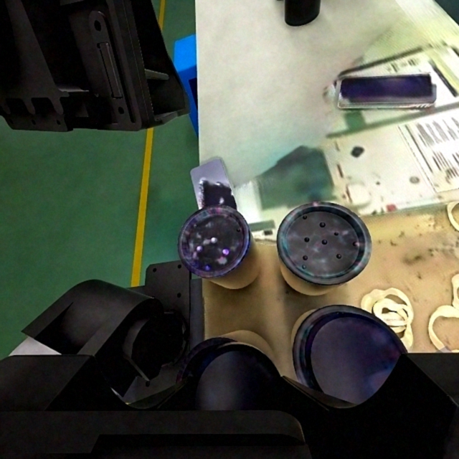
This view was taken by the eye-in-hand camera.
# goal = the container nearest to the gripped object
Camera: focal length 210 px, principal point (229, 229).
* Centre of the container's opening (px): (219, 394)
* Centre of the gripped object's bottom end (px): (237, 391)
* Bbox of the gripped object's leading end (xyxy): [193, 341, 281, 449]
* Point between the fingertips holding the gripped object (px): (235, 382)
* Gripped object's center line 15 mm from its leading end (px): (238, 398)
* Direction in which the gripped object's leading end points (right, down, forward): [0.00, 0.40, 0.92]
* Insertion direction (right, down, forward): [0.25, 0.37, 0.90]
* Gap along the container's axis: 8.7 mm
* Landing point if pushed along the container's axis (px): (240, 387)
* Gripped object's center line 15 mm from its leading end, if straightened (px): (232, 399)
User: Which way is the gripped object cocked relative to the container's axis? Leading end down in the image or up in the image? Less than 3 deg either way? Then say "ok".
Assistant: ok
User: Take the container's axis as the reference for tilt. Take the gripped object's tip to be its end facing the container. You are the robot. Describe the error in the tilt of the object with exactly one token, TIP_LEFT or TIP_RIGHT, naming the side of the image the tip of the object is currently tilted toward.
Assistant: TIP_LEFT
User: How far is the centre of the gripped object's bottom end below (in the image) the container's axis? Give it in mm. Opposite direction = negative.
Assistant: -5.1
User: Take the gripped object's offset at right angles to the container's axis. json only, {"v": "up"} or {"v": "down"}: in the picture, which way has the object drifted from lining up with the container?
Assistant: {"v": "up"}
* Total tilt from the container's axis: 14 deg
